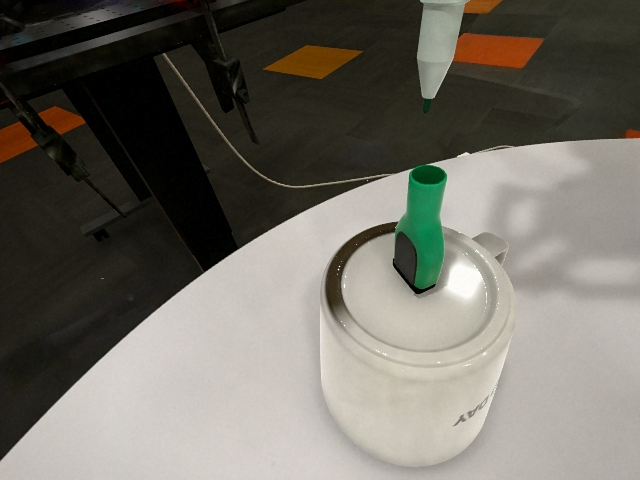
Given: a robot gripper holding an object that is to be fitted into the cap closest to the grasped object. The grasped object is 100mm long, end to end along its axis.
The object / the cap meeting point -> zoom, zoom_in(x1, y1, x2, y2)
zoom_in(350, 0, 590, 240)
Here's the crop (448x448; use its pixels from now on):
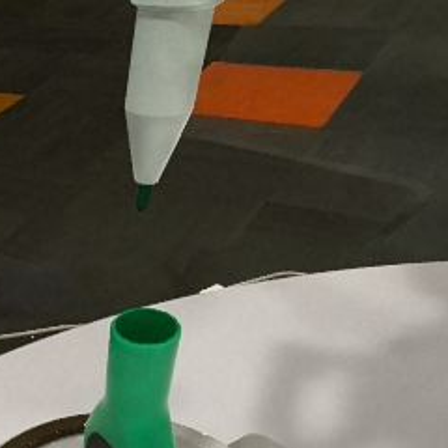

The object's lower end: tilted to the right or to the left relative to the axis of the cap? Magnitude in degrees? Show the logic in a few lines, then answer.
Lower end at (139, 217)
20 mm back along its center line: (168, 51)
If it were straight, that would be at (158, 55)
The difference has a component of 9.6 px to the right
At about 8.86 px/mm, that's 9.6 / 8.86 = 1.1 mm
Its top leans asin(1.1 / 20) = 3° that way, so its lower end points to the left
=> Left, 3°

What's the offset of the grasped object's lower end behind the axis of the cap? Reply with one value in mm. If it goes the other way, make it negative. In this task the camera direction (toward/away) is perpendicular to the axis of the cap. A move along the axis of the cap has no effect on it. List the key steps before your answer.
Lower end at (139, 217), cap at (145, 326)
Gap along the axis ≈ 16.8 mm
Pushed straight in, it lands at (128, 317)
Its miss has a component of 8.0 px away from the viewer
Scale that way ≈ 3.68 px/mm
Offset = 8.0 / 3.68 = 2.2 mm
=> 2.2

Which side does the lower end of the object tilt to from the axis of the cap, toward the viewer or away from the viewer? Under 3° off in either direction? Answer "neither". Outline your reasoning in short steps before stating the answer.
If it were straight, the object would be seen about 64° from end-on
It's seen about 68° from end-on
Its top leans 68 - 64 = 4° away from the viewer, so its lower end points toward the viewer
=> Toward
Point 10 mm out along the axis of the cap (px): (153, 269)
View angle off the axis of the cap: 55°
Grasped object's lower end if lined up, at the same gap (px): (159, 224)
